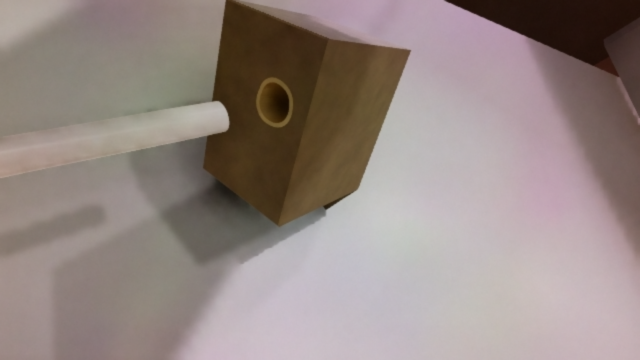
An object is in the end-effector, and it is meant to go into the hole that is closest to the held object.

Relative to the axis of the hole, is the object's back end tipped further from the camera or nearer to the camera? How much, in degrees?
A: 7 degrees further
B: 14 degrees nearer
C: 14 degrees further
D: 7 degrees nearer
A
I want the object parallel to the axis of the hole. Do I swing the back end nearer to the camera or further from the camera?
Nearer
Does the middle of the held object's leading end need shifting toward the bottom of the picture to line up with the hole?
No
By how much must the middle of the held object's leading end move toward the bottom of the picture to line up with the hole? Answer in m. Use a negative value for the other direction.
-0.0020
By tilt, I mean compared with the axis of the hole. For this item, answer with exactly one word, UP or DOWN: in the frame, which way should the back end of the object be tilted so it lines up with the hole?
UP
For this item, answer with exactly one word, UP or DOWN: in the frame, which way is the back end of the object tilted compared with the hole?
DOWN
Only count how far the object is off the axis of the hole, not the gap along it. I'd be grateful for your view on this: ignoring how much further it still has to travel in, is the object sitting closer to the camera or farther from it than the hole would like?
farther
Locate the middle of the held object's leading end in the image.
(220, 116)
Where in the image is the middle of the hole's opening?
(273, 103)
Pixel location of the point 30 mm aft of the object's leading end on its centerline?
(86, 141)
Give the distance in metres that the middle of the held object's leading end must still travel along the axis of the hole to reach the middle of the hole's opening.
0.0167 m
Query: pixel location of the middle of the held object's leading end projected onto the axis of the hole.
(226, 107)
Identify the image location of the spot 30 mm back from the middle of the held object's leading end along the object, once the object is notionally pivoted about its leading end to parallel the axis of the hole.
(90, 130)
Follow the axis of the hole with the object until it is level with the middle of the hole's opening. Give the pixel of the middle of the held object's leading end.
(267, 111)
